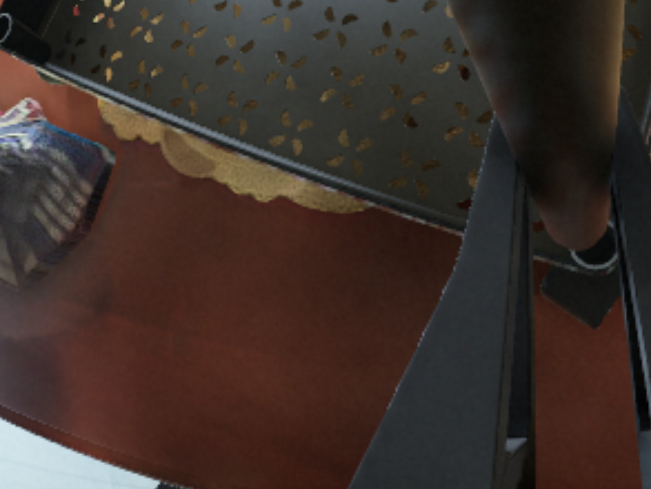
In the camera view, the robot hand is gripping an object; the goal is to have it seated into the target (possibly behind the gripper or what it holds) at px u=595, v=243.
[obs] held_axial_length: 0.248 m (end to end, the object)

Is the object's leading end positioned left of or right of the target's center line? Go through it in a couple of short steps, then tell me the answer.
Leading end at (578, 227), target at (595, 243)
Gap along the axis ≈ 29.3 mm
Pushed straight in, it lands at (581, 241)
Its miss has a component of 14.0 px left
Scale that way ≈ 3.1 px/mm
Offset = 14.0 / 3.1 = 4.5 mm
=> Left

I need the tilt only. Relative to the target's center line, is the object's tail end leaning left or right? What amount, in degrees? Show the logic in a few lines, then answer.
Leading end at (578, 227)
50 mm back along its center line: (572, 192)
If it were straight, that would be at (569, 193)
The difference has a component of 2.5 px right
At about 4.6 px/mm, that's 2.5 / 4.6 = 0.5 mm
Its tail end leans asin(0.5 / 50) = 1° that way, so its leading end points left
=> Right, 1°

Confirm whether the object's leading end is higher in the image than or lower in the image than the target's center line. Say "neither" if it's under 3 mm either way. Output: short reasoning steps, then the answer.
Leading end at (578, 227), target at (595, 243)
Gap along the axis ≈ 29.3 mm
Pushed straight in, it lands at (581, 241)
Its miss has a component of 2.8 px up in the image
Scale that way ≈ 3.04 px/mm
Offset = 2.8 / 3.04 = 0.9 mm
=> neither
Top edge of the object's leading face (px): (577, 204)
